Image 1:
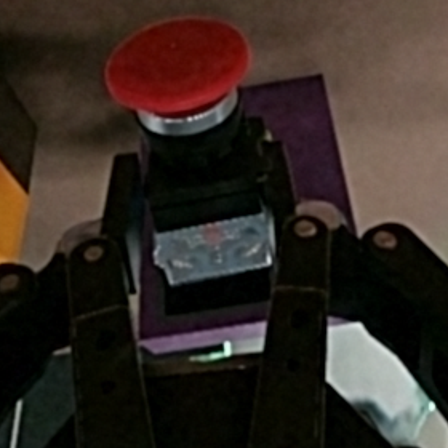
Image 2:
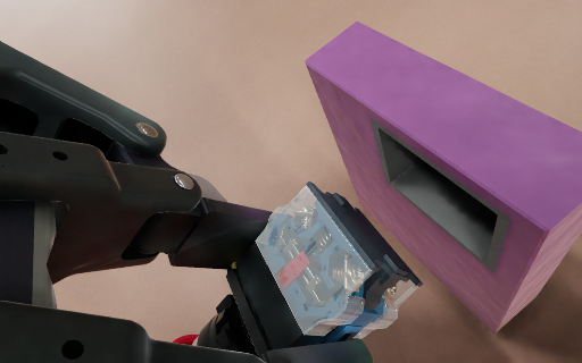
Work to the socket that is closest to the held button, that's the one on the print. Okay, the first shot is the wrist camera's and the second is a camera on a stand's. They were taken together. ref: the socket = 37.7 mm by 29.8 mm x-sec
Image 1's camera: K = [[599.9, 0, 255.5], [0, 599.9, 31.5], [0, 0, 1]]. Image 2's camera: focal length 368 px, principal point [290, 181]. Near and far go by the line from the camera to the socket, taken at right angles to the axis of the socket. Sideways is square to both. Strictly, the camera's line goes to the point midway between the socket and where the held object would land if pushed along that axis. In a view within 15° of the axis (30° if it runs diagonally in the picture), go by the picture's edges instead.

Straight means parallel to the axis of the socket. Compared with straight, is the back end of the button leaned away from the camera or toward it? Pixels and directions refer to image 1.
Away from the camera
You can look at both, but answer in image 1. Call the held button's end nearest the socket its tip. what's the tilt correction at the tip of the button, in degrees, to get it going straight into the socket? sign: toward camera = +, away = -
-17°
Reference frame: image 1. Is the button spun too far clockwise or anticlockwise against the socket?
anticlockwise
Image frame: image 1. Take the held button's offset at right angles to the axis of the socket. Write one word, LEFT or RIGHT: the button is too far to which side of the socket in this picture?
RIGHT
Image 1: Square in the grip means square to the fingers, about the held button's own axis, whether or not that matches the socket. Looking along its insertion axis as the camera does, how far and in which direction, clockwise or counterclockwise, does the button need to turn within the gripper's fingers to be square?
It needs to turn 3° clockwise in the fingers.
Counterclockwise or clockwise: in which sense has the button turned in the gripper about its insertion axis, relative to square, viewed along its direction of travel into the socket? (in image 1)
Counterclockwise
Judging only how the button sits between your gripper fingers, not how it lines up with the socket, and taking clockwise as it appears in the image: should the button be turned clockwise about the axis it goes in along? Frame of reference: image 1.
Yes
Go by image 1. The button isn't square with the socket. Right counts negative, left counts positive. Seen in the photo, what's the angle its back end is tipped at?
-12°
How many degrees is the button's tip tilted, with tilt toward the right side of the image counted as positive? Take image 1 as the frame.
-12°
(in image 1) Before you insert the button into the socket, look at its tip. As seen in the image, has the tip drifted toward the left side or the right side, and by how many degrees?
The left side, 12 degrees
